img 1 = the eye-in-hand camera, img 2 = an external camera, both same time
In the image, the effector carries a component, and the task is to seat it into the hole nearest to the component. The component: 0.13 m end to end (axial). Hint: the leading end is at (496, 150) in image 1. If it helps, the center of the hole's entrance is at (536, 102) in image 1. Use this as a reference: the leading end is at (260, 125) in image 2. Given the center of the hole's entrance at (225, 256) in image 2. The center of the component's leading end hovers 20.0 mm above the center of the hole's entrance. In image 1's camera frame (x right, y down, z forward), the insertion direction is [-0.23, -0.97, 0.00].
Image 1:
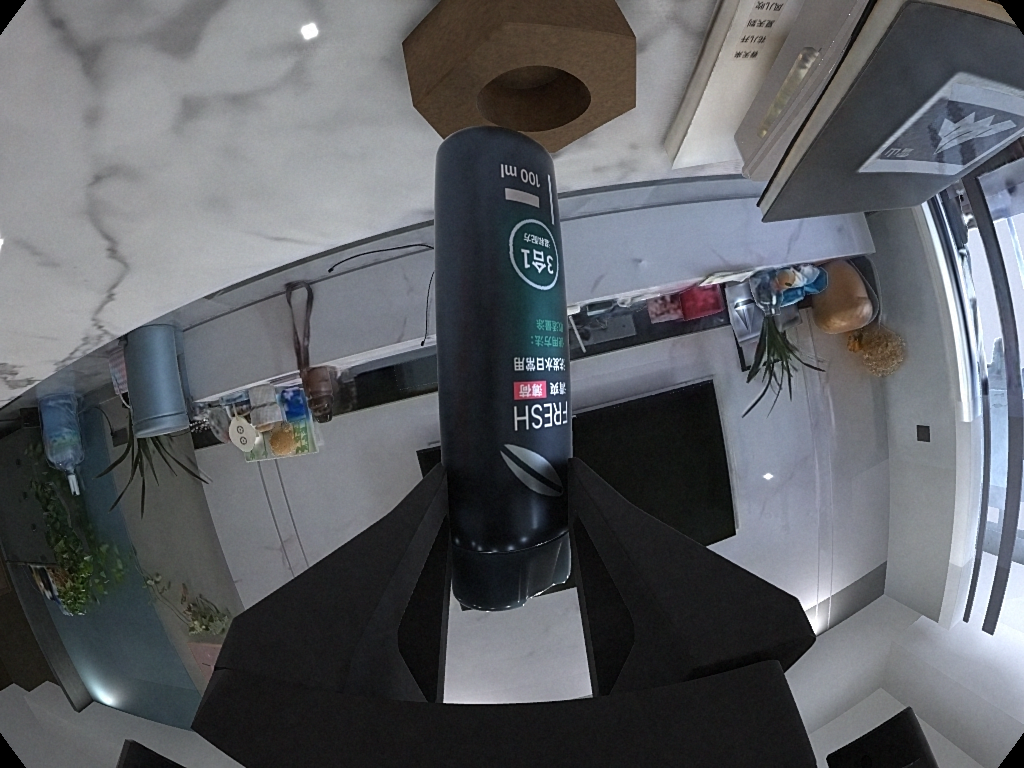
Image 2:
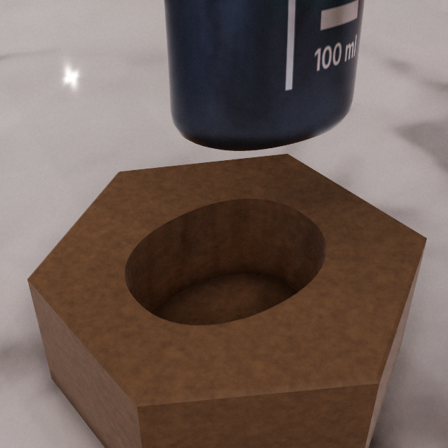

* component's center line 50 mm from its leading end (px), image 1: (502, 308)
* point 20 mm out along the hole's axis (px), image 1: (551, 148)
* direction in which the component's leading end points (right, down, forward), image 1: [-0.04, -1.00, 0.00]
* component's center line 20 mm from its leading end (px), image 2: (266, 22)
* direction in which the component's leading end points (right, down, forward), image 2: [0.05, 0.84, 0.53]
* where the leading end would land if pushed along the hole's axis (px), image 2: (257, 205)
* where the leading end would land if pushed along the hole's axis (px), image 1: (482, 102)
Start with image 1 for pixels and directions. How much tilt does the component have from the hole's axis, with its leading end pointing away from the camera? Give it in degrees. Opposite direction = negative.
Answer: 2
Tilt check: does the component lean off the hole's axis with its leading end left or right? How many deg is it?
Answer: right, 10 degrees
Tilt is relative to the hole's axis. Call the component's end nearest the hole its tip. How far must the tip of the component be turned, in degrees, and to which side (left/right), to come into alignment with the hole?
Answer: 10 degrees, left
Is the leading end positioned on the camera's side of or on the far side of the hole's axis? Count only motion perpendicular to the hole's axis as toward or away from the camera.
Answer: camera's side
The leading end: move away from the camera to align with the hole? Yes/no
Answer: yes
